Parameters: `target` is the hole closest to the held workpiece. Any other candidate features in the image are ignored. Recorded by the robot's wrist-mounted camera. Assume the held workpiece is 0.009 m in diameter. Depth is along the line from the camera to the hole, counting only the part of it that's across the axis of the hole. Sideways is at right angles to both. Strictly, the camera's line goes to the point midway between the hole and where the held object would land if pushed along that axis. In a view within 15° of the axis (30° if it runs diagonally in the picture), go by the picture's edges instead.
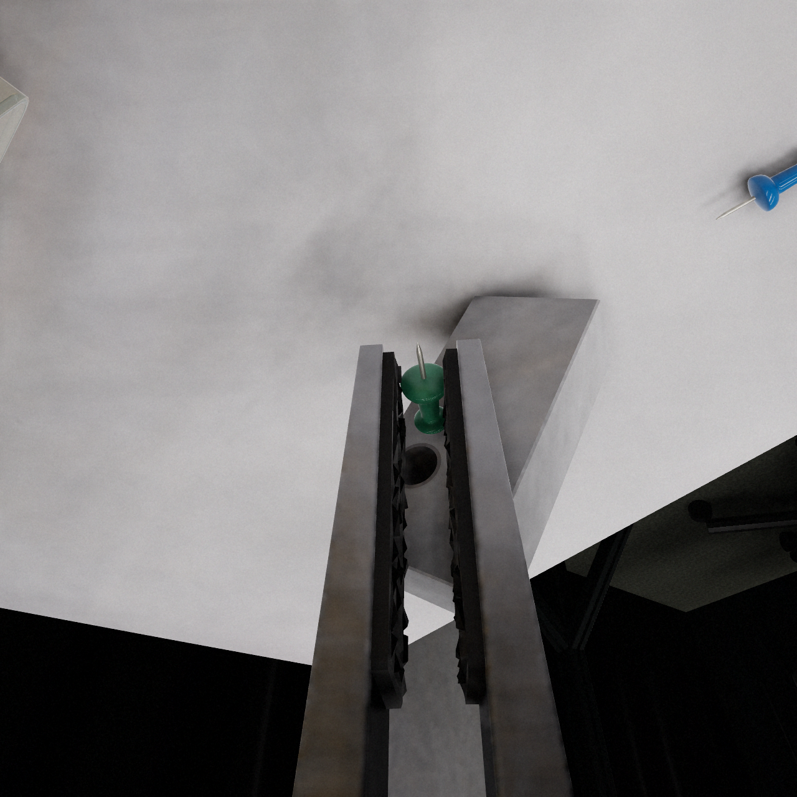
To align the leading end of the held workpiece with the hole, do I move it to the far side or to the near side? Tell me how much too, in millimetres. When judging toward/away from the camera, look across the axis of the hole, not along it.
5 mm to the far side
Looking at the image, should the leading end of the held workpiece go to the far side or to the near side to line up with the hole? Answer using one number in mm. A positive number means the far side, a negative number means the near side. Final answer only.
5
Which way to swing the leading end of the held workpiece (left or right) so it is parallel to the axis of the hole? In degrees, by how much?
11 deg right
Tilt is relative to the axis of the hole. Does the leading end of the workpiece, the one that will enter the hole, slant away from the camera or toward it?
away
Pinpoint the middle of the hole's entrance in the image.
(415, 465)
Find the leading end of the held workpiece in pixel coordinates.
(431, 420)
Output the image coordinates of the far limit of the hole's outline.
(407, 450)
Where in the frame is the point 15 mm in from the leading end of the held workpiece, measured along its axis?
(422, 370)
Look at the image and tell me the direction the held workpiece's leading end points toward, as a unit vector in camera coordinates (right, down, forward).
[0.16, 0.63, 0.76]
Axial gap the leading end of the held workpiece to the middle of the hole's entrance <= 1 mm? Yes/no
no
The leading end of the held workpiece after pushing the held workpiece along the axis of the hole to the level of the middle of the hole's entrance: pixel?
(455, 461)
